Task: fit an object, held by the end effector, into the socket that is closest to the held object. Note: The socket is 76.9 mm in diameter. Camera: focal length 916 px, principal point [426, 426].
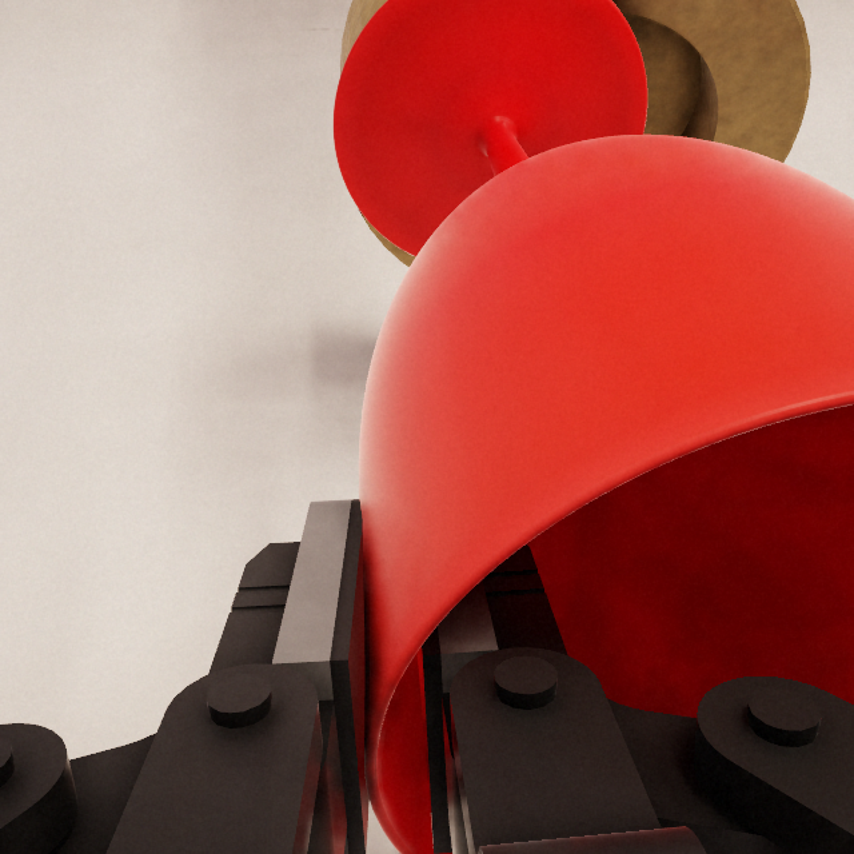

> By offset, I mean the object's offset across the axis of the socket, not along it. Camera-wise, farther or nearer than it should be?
Nearer
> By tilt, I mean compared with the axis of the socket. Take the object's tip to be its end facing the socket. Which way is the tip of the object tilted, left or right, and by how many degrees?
Left, 7 degrees
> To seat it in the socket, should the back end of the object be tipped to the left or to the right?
left
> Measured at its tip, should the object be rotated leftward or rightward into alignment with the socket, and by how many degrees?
Rightward, 7°
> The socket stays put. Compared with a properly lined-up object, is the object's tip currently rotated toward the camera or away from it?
The tip is rotated 15° away from the camera.
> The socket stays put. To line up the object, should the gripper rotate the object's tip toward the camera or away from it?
Rotate the tip 15° toward the camera.
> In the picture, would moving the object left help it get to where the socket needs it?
No
